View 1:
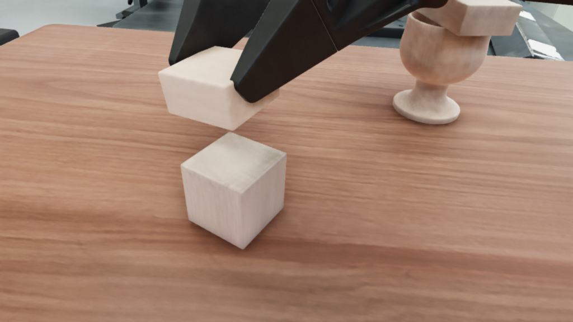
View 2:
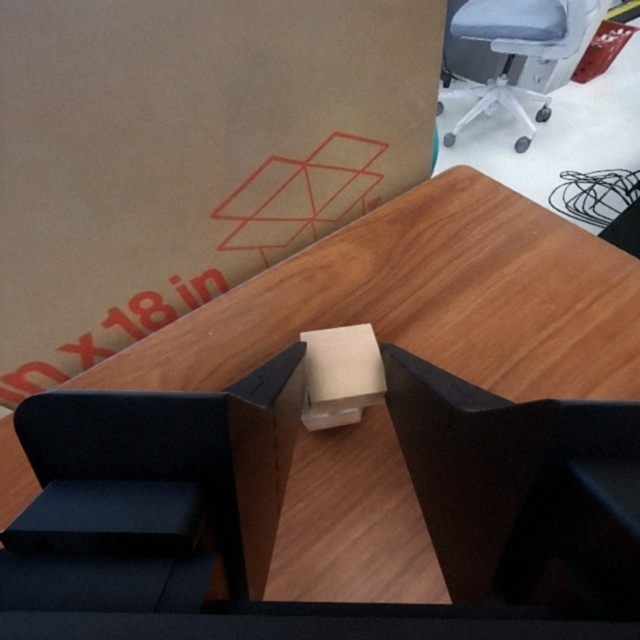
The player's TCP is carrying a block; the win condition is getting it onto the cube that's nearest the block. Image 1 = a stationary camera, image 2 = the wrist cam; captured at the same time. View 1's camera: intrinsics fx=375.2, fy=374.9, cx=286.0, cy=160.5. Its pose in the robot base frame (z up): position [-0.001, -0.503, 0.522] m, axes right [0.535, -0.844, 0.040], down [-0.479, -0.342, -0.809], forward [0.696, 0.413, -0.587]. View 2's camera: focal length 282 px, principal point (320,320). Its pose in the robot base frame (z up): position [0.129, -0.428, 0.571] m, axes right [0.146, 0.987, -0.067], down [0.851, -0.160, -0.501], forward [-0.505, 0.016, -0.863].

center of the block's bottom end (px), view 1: (225,104)
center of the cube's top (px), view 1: (235,157)
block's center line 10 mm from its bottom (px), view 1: (221,78)
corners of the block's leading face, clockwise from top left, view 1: (168,113), (219,82), (280,95), (233,132)
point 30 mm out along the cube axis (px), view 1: (231,83)
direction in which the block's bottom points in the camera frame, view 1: [0.06, 0.81, 0.58]
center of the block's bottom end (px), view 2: (340,375)
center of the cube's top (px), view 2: (327,384)
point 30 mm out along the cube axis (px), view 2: (323,361)
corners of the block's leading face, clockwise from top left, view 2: (300,350), (365,341), (383,403), (310,416)
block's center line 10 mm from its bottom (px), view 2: (342,365)
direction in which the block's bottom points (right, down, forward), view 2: [-0.02, 0.55, 0.83]
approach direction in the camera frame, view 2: [0.07, 0.50, 0.86]
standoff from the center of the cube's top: 19 mm
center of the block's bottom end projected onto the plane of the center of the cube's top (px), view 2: (340,389)
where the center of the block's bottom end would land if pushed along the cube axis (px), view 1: (228,149)
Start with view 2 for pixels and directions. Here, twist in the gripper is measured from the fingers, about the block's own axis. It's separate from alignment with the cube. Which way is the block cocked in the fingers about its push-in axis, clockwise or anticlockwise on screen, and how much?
anticlockwise, 10°
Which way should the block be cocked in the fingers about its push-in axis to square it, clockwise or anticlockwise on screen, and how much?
clockwise, 10°
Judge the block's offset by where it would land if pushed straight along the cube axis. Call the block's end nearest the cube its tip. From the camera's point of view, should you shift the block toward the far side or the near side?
The far side
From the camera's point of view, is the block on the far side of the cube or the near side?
The near side
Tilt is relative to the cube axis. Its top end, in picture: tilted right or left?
right
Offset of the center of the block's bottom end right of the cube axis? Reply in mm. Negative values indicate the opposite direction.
6
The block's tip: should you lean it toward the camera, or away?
away
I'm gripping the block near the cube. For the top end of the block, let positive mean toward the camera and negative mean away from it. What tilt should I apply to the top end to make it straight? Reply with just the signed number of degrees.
3
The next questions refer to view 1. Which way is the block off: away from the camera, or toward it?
away
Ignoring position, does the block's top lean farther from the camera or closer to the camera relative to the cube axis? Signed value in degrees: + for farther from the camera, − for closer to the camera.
1
